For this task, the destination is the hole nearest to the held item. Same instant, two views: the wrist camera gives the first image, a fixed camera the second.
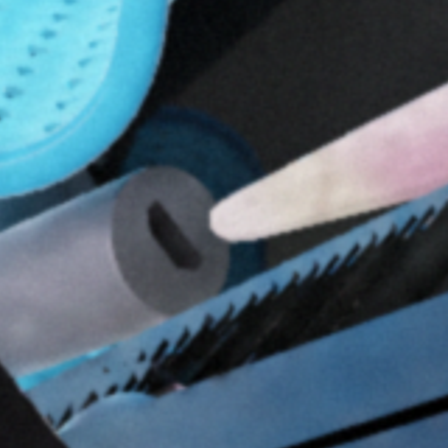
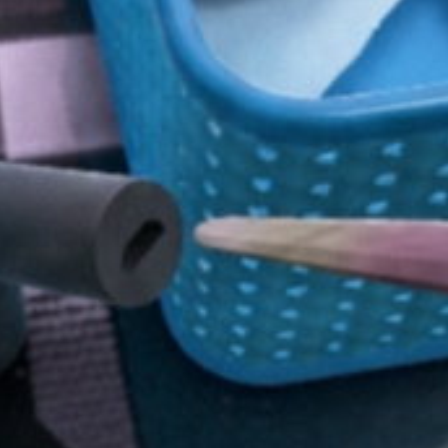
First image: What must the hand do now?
Move the held item 0.6 mm toward the top of the picture and 2.9 mm further from the camera. Then slide it straight in.
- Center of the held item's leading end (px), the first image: [215, 228]
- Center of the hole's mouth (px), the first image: [172, 239]
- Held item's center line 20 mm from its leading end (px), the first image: [365, 171]
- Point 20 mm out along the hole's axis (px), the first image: [314, 182]
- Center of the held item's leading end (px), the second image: [198, 229]
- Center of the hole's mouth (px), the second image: [140, 243]
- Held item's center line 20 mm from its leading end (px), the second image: [356, 246]
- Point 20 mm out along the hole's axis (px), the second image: [285, 266]
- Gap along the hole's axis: 9.4 mm
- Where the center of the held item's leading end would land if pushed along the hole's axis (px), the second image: [133, 220]
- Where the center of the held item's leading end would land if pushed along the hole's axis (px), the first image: [151, 254]
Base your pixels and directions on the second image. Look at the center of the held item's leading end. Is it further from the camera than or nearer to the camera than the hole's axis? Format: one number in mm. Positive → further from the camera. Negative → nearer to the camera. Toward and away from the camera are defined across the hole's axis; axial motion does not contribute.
-1.7
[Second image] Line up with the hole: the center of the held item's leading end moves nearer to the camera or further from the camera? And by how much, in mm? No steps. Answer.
Further, 1.7 mm
